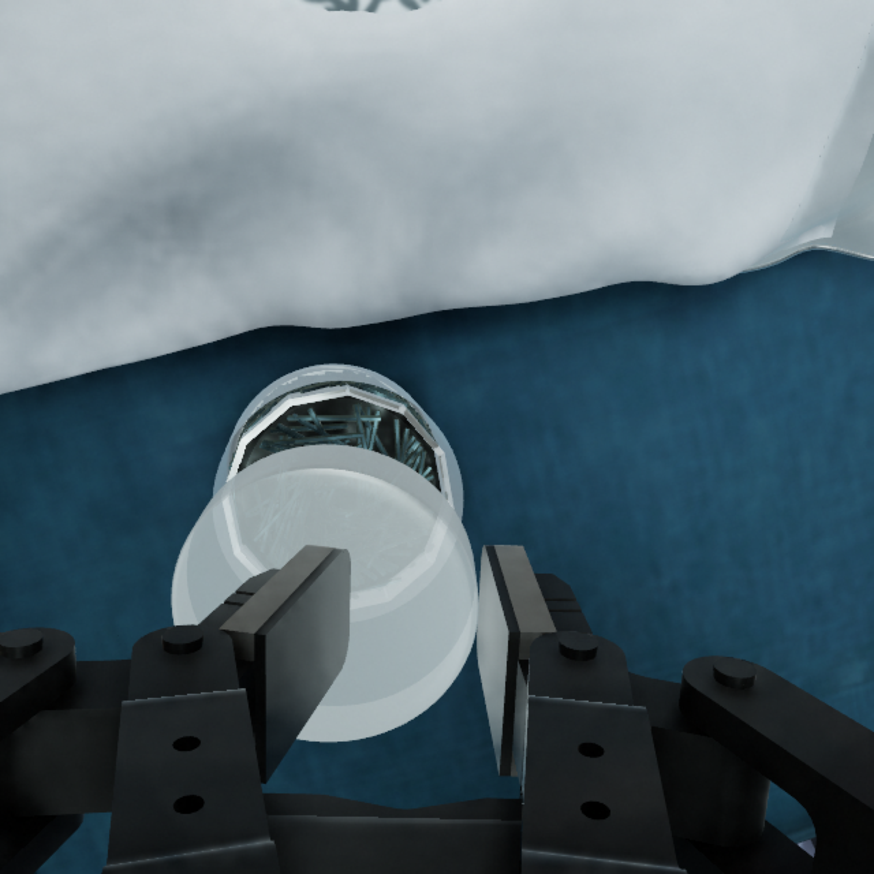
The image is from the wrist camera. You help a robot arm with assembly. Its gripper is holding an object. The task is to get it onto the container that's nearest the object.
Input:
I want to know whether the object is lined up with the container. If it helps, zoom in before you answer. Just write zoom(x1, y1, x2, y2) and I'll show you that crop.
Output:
zoom(10, 250, 530, 770)
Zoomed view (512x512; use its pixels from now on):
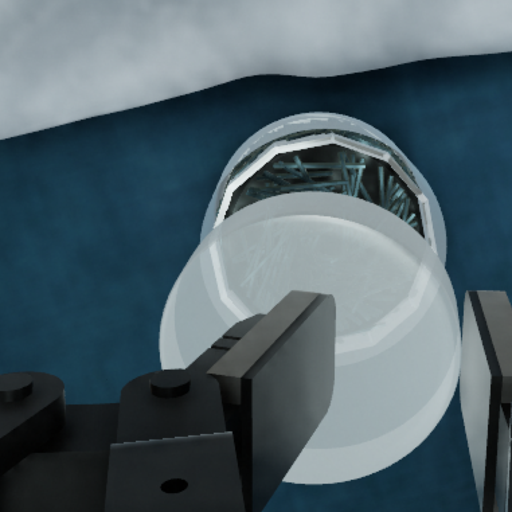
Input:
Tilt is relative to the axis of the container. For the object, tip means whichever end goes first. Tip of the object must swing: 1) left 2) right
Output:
1
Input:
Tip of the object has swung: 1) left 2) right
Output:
2
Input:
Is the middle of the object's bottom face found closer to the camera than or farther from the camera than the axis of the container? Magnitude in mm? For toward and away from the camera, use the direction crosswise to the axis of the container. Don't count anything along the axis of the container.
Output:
10 mm farther
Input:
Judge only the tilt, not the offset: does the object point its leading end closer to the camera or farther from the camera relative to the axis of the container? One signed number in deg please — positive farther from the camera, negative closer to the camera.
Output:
-6.2
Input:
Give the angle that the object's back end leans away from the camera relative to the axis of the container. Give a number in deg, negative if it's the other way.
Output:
6.2
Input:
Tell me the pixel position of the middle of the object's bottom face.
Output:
[316, 326]
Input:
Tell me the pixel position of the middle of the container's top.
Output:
[325, 249]
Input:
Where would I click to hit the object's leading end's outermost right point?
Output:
[458, 314]
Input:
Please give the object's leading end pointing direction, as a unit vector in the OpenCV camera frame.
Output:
[-0.02, -0.30, 0.96]
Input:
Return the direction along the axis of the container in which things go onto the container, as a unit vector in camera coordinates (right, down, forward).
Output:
[-0.15, -0.18, 0.97]
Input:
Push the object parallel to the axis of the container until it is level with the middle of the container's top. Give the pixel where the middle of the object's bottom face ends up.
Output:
[314, 296]
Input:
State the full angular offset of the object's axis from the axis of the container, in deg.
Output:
10.2
